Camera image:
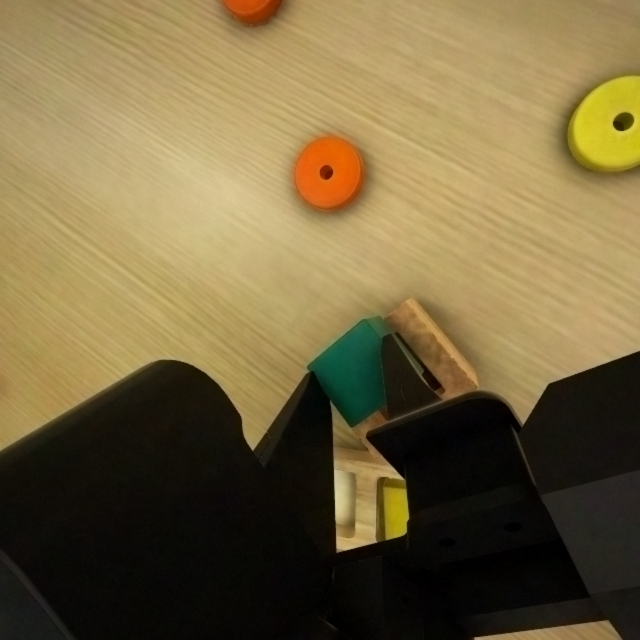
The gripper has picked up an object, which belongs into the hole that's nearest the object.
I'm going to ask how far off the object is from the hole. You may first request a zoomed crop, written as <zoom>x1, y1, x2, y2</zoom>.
<zoom>270, 220, 520, 470</zoom>
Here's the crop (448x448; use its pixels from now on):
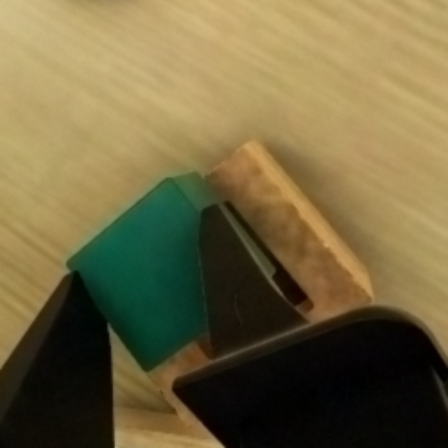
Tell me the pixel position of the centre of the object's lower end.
(185, 257)
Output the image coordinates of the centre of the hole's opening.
(216, 293)
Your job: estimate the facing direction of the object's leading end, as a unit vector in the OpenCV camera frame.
[0.39, -0.08, 0.92]
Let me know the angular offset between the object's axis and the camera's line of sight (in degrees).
19 degrees
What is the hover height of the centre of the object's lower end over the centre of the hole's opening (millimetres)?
3 mm
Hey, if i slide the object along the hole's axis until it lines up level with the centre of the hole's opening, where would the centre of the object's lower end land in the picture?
(187, 255)
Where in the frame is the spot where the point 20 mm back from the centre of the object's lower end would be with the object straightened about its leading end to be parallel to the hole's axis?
(169, 275)
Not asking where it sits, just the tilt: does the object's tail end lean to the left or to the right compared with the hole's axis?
left
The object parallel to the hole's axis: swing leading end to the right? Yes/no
no
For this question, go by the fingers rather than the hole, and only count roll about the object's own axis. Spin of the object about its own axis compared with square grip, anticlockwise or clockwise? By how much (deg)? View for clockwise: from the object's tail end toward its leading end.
anticlockwise, 12 degrees
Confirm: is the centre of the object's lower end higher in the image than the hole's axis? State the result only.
yes
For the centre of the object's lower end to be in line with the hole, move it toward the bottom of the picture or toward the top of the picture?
down
